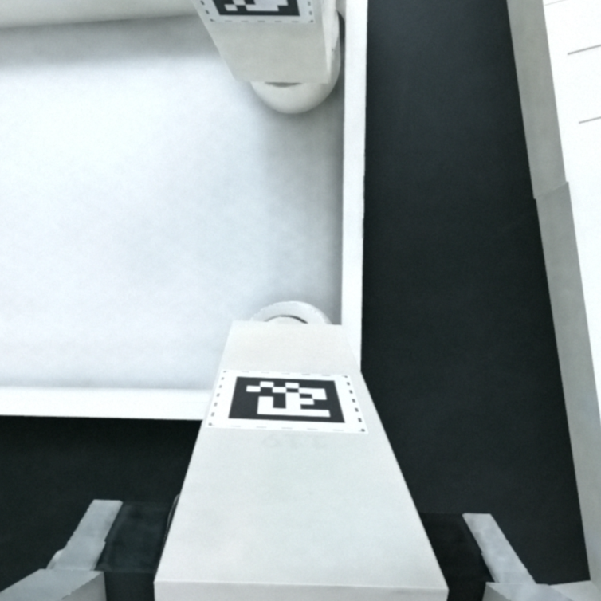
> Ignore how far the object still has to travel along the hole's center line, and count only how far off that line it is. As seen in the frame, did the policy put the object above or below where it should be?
Above
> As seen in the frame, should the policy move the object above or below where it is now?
Below
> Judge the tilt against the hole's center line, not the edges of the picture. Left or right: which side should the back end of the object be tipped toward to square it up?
Left
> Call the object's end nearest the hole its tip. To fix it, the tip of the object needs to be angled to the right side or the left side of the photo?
It needs to be angled to the right side.
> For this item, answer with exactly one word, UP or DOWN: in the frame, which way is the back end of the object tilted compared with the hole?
DOWN
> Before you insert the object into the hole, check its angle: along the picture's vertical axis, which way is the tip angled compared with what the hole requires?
Up
